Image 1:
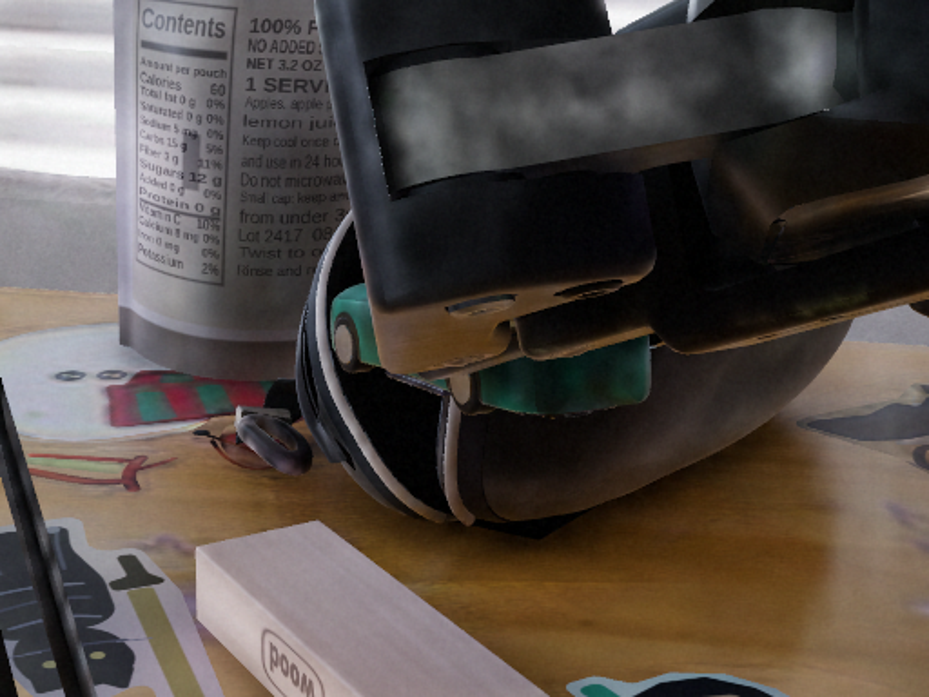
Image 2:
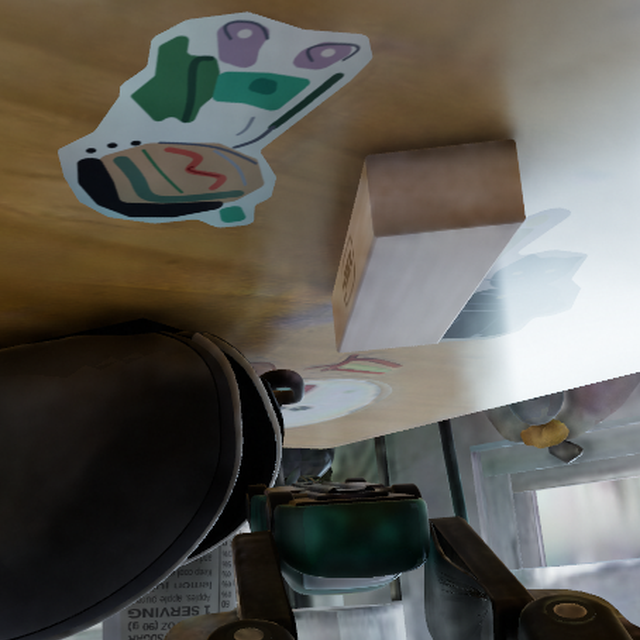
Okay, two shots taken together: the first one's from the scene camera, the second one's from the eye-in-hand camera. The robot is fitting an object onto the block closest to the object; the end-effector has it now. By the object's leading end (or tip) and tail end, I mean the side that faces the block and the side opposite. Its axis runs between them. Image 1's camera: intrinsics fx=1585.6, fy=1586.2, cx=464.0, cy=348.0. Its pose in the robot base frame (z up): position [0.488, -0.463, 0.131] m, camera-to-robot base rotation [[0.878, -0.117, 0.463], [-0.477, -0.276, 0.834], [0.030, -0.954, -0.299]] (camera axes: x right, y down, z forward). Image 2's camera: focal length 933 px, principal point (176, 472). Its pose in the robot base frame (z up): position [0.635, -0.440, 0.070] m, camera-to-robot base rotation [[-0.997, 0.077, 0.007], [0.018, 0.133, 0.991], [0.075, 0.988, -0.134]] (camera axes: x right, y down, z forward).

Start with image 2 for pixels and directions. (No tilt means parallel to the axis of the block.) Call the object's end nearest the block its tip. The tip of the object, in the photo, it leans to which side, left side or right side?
right
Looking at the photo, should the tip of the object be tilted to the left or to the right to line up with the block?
To the left.
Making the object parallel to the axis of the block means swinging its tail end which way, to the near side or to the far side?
Near side
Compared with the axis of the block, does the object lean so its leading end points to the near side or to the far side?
Near side
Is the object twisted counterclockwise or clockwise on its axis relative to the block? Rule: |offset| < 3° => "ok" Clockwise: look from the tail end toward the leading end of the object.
Clockwise
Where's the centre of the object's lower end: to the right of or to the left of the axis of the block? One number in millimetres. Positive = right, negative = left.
-21
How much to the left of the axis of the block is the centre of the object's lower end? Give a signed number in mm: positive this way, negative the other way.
21
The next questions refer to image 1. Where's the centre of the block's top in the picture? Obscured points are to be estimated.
(361, 617)
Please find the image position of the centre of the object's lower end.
(477, 385)
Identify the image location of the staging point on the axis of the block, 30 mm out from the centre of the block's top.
(363, 440)
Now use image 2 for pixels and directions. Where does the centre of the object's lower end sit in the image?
(322, 483)
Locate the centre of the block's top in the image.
(412, 300)
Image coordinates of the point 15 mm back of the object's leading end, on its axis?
(327, 557)
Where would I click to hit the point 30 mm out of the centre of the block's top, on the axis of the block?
(429, 447)
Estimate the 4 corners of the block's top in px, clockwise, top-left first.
(372, 236), (529, 220), (439, 344), (335, 354)
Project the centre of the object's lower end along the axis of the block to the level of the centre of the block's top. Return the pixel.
(305, 313)
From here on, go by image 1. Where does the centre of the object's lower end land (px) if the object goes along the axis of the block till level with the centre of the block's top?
(470, 585)
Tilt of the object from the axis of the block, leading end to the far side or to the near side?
Near side
